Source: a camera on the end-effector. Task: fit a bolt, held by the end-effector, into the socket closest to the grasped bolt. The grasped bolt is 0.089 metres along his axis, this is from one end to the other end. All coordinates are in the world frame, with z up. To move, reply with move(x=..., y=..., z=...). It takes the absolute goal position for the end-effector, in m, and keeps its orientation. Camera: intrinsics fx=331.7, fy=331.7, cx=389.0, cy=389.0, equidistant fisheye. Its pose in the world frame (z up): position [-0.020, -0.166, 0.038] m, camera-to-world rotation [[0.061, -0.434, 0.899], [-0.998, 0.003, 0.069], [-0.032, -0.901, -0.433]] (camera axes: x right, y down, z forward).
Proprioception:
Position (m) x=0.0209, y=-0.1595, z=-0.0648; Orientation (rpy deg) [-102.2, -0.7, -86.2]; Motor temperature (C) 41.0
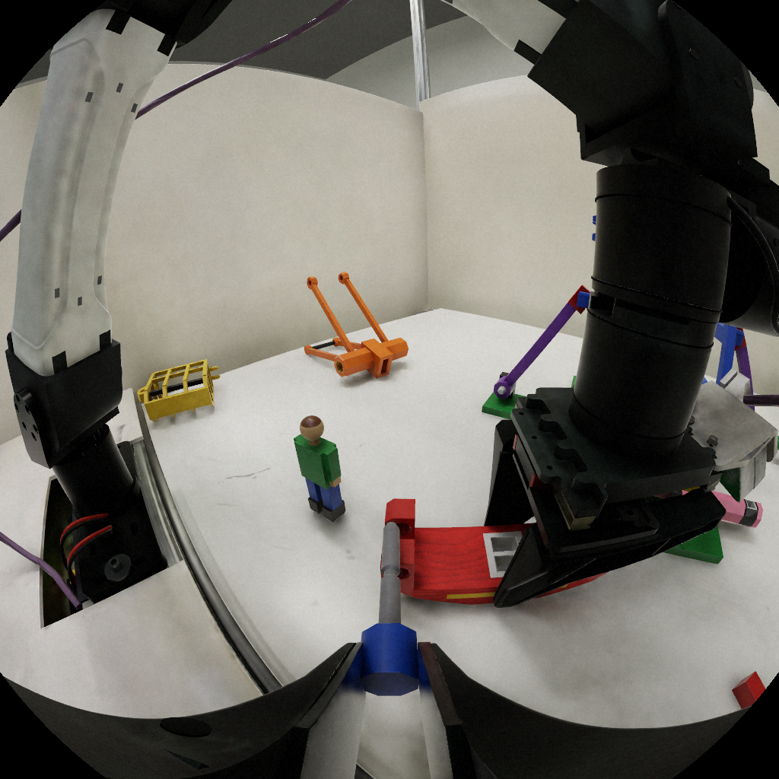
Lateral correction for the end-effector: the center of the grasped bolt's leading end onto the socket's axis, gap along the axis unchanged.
move(x=0.0211, y=-0.1644, z=-0.0747)
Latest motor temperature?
41.0 C
